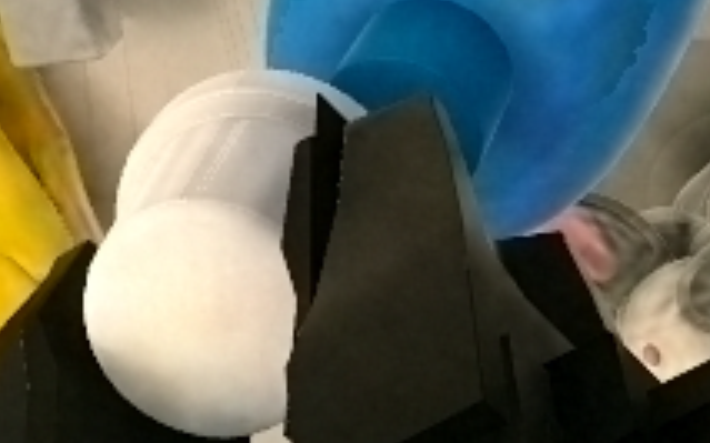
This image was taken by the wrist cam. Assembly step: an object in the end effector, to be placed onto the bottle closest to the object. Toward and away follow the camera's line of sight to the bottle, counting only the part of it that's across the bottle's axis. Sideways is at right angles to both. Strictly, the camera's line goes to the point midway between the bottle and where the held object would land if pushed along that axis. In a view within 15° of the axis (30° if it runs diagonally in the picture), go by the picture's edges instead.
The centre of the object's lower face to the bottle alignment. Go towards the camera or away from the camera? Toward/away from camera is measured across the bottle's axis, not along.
Towards
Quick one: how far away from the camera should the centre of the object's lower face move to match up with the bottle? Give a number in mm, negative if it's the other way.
-6.9
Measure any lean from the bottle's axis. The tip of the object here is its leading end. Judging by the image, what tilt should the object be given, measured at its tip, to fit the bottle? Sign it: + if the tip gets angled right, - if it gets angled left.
2°
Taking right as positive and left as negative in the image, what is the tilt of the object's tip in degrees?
-2°
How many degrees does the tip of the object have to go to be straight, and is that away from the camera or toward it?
13°, toward the camera
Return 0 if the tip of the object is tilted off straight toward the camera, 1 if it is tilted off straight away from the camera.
1
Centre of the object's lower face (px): (272, 203)
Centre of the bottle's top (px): (397, 133)
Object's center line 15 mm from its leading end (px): (232, 277)
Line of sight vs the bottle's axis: 35°
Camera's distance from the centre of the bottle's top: 16.9 cm
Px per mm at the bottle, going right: 11.2
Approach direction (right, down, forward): [0.33, -0.41, 0.85]
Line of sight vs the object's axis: 26°
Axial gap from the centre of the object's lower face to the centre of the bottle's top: 9.2 mm
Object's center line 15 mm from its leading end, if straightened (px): (208, 303)
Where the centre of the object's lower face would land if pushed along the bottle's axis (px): (306, 150)
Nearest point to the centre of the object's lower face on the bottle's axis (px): (366, 188)
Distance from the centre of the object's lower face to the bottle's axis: 9.3 mm
